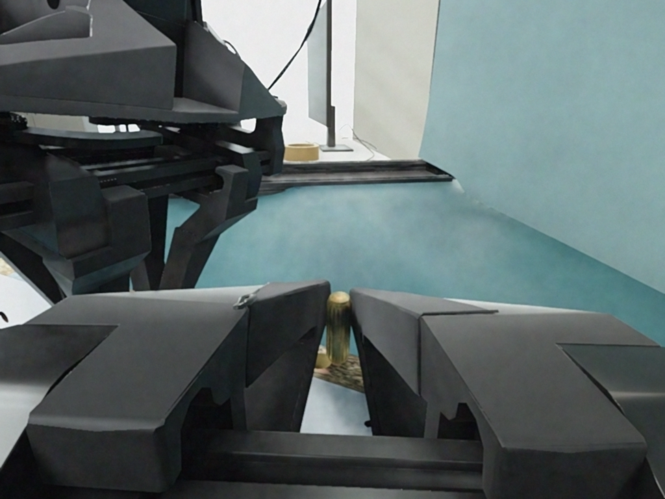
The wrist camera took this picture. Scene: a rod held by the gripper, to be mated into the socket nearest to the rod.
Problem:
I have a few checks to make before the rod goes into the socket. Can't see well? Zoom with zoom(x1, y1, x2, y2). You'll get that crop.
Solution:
zoom(270, 280, 410, 420)
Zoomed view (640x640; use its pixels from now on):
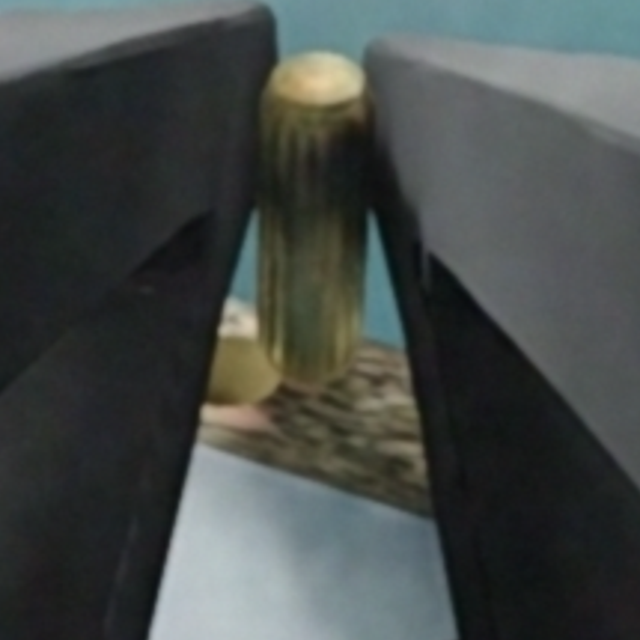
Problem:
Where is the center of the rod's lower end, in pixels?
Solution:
[308, 357]
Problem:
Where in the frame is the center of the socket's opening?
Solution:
[225, 371]
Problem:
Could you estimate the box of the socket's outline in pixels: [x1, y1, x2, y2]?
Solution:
[170, 336, 280, 408]
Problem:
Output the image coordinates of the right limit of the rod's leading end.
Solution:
[357, 358]
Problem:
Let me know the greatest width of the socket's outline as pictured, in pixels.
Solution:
110 px
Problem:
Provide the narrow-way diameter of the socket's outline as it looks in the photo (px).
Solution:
72 px
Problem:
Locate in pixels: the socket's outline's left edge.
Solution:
[170, 370]
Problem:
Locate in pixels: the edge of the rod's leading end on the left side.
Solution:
[259, 357]
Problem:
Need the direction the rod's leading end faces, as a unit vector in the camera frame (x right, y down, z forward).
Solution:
[-0.02, 0.89, 0.46]
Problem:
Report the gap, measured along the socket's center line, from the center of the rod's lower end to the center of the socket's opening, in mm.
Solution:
1.5 mm
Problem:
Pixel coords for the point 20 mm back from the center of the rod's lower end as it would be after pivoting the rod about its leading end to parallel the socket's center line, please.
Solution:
[312, 119]
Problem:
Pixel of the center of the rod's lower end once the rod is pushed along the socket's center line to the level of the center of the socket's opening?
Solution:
[308, 374]
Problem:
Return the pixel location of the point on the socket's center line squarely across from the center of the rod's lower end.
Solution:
[225, 354]
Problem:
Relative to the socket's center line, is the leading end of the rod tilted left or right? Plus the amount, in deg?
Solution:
Left, 1°
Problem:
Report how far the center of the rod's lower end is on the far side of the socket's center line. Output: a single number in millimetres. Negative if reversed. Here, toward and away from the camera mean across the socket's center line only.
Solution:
-0.3
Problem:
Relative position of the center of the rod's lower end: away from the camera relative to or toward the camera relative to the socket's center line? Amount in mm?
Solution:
Toward, 0.3 mm
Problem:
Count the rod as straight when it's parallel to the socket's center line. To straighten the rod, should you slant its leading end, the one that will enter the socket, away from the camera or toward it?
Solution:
toward
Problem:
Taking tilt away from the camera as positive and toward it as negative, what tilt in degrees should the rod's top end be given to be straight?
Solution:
+5°
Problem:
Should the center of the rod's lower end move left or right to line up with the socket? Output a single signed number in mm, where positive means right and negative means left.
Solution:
-6.0
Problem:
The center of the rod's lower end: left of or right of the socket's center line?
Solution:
Right
